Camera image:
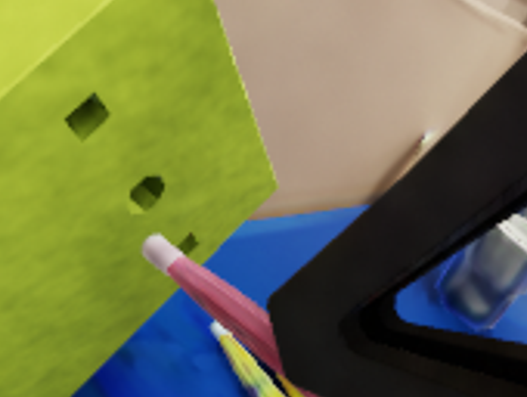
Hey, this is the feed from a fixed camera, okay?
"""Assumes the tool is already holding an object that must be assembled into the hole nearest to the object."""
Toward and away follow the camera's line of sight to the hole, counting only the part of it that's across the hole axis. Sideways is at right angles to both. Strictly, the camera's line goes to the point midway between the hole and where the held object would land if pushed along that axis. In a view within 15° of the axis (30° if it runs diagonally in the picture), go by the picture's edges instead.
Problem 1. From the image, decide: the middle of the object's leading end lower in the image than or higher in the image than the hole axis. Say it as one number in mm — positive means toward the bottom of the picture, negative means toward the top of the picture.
6.7
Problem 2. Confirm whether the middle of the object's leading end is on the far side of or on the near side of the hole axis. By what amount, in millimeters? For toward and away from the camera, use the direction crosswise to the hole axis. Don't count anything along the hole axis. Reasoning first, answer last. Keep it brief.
Leading end at (148, 243), hole at (145, 194)
Gap along the axis ≈ 10.2 mm
Pushed straight in, it lands at (114, 212)
Its miss has a component of 10.8 px to the near side
Scale that way ≈ 2.96 px/mm
Offset = 10.8 / 2.96 = 3.6 mm
Final answer: near side, 3.6 mm
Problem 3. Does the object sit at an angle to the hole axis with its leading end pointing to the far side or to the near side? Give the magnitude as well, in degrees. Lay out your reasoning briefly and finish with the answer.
Leading end at (148, 243)
20 mm back along its center line: (222, 302)
If it were straight, that would be at (220, 308)
The difference has a component of 2.5 px to the near side
At about 2.2 px/mm, that's 2.5 / 2.2 = 1.1 mm
Its rear end leans asin(1.1 / 20) = 3° that way, so its leading end points to the far side
Final answer: far side, 3°
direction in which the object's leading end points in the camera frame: [-0.75, -0.55, 0.38]
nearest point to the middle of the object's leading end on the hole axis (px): (179, 224)
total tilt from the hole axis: 5°
